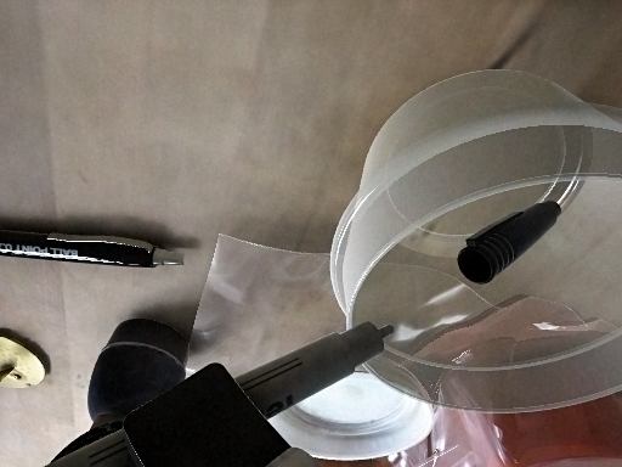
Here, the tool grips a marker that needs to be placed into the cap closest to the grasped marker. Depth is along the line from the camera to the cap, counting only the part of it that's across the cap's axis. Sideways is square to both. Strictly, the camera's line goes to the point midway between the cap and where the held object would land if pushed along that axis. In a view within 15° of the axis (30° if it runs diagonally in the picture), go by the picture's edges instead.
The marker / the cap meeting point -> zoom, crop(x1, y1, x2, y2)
crop(270, 147, 590, 467)
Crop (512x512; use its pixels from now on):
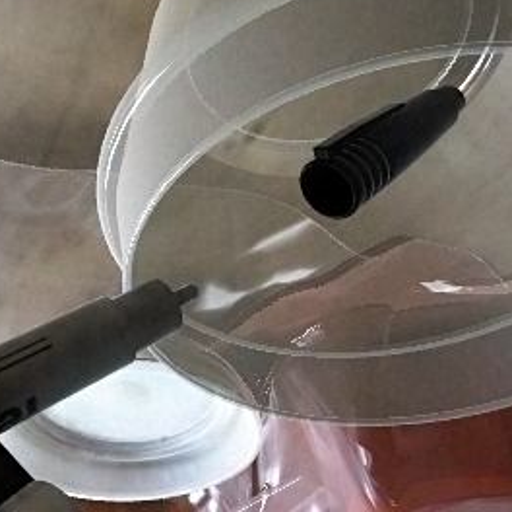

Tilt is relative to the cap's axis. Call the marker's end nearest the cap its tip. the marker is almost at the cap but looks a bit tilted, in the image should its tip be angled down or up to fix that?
its tip should be angled up.

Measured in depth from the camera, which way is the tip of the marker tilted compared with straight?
Toward the camera

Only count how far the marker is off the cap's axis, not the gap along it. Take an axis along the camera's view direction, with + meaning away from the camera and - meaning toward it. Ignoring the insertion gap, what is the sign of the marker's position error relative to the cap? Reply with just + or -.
+

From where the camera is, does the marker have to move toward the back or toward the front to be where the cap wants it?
front
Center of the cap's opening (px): (327, 190)
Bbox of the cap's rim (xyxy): [301, 164, 353, 216]
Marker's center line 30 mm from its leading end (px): (43, 365)
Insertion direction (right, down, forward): [0.75, -0.37, 0.55]
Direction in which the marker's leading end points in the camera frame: [0.84, -0.28, 0.46]
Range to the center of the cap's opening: 14.6 cm

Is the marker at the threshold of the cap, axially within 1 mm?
No
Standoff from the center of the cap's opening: 35.7 mm
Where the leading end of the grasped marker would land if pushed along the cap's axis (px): (317, 199)
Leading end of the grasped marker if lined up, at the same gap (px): (206, 280)
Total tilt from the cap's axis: 9°
